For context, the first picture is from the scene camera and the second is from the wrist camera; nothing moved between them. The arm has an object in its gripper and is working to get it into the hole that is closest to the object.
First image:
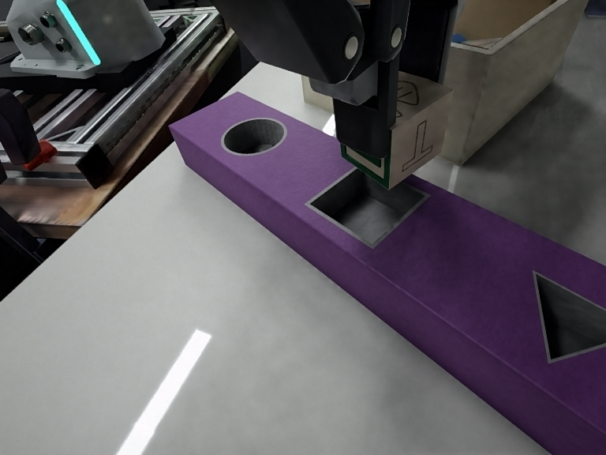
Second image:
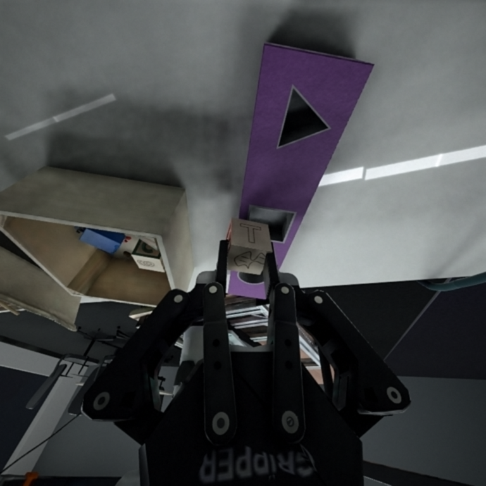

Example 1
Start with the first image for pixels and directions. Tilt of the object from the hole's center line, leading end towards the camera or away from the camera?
Away
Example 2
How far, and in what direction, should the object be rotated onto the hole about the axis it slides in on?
7.6 degrees counterclockwise
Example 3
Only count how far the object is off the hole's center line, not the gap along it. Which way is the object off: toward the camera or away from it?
Away from the camera, 17 mm.
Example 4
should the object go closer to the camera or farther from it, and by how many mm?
closer to the camera, 17 mm
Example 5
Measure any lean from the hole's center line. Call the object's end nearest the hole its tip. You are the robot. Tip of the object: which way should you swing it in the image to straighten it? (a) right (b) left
b
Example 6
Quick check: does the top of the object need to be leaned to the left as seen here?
No.
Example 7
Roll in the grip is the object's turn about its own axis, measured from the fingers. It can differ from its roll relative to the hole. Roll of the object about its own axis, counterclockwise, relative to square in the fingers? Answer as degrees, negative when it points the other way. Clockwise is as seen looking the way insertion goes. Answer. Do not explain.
-11.6
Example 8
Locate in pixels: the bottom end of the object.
[389, 155]
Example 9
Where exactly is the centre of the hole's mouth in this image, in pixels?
[366, 199]
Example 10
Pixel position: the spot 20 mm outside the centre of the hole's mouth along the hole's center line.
[368, 162]
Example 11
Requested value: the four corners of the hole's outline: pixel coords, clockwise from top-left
[309, 203], [362, 164], [425, 195], [371, 244]
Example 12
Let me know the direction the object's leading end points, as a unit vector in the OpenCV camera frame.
[0.16, 0.60, 0.79]
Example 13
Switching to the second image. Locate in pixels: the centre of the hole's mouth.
[268, 225]
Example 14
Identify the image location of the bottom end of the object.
[245, 233]
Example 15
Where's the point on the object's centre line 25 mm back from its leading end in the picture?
[246, 256]
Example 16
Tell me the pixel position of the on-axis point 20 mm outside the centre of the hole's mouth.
[268, 242]
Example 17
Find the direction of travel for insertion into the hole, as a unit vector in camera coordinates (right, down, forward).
[0.09, -0.73, 0.68]
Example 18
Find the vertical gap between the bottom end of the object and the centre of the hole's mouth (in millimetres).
11 mm
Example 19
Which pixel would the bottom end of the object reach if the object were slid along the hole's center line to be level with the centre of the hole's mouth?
[246, 225]
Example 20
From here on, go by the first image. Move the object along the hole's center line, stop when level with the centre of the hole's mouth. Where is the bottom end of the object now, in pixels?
[387, 174]
